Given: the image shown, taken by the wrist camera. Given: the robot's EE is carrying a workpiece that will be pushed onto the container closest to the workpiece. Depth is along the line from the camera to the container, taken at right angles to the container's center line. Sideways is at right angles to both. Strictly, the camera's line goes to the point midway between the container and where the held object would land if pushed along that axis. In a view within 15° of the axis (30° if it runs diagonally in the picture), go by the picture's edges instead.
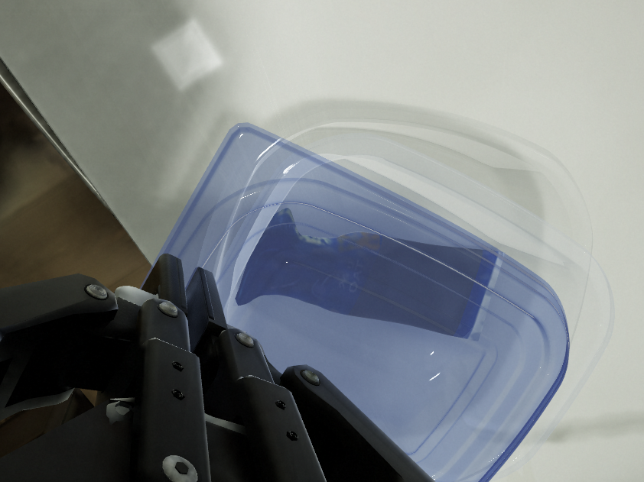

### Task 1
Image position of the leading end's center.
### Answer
(352, 361)
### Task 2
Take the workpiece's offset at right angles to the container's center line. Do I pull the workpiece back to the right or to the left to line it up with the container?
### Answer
right
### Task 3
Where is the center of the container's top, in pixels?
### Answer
(417, 325)
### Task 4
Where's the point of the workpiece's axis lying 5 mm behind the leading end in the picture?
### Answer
(356, 369)
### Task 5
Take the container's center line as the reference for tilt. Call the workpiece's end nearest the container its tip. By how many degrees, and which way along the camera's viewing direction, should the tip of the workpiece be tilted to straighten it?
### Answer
7° away from the camera
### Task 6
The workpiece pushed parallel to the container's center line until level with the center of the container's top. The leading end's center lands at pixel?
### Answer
(345, 347)
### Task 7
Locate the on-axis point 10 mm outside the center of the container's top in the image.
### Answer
(427, 337)
